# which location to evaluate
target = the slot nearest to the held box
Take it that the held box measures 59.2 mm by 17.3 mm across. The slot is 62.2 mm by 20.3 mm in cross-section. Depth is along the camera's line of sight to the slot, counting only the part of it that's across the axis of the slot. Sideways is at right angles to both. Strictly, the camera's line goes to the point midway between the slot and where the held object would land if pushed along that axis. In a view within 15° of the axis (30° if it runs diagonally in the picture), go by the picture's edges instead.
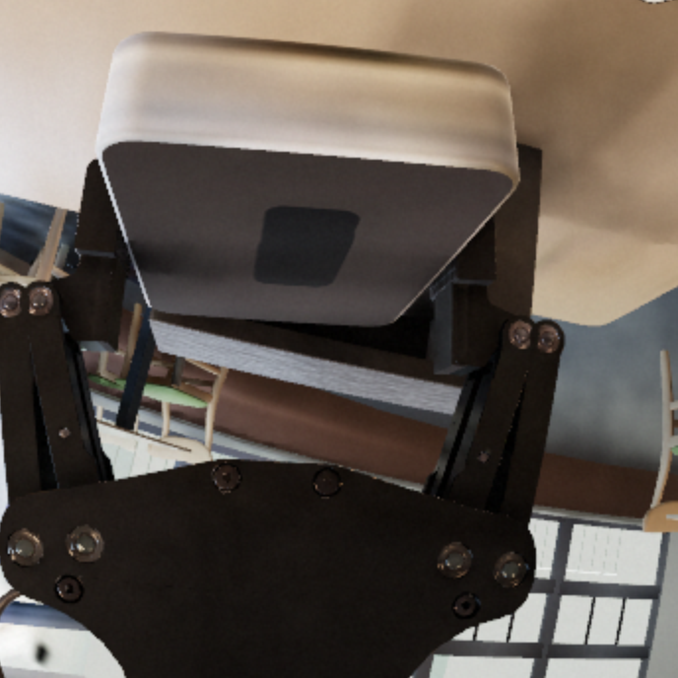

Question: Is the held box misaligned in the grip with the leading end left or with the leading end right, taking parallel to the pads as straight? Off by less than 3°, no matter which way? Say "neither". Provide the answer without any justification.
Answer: neither
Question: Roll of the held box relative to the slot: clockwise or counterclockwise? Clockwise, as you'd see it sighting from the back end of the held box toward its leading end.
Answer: Counterclockwise
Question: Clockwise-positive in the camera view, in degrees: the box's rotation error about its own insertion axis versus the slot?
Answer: -9°
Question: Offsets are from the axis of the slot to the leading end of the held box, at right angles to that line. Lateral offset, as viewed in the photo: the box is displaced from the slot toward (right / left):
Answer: Left
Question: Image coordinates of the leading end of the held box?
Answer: [272, 287]
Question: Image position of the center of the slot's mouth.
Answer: [348, 303]
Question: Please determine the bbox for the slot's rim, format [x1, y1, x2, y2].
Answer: [218, 238, 468, 366]
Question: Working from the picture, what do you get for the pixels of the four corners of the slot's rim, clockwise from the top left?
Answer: [237, 238], [468, 291], [459, 366], [218, 313]
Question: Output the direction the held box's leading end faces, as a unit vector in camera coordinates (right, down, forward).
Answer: [-0.11, 0.37, 0.92]
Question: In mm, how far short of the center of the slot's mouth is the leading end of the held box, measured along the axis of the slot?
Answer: 2.7 mm
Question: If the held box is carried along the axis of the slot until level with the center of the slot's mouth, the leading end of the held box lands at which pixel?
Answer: [271, 290]
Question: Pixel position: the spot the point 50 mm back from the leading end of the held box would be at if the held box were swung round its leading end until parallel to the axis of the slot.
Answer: [297, 212]
